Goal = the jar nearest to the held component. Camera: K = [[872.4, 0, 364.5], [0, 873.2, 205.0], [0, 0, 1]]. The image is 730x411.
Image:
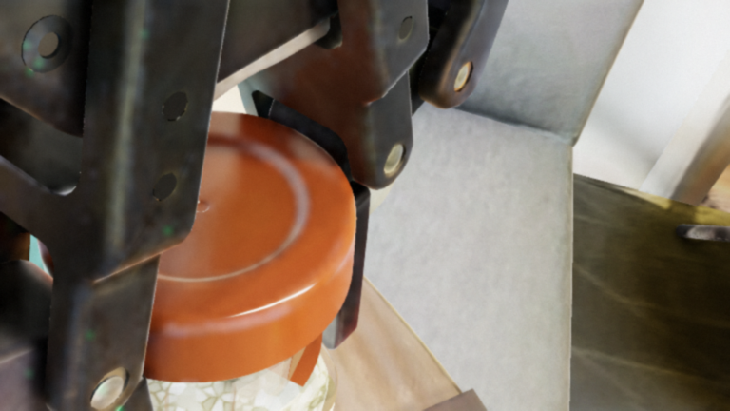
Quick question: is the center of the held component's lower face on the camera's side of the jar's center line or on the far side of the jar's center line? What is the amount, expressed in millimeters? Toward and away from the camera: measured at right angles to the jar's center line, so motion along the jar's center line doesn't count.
1 mm to the camera's side
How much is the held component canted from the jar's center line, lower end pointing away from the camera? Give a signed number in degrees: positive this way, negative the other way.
-6
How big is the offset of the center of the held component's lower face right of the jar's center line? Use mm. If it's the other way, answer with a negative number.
1
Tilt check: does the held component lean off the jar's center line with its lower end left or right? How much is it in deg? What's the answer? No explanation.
6° right
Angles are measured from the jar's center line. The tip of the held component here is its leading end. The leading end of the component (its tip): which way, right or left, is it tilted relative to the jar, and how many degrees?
Right, 6°
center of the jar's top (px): [195, 286]
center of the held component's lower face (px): [204, 260]
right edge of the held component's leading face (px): [353, 257]
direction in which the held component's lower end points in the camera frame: [-0.07, 0.73, 0.68]
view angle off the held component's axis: 44°
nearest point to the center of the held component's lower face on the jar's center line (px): [196, 253]
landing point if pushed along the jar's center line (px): [203, 293]
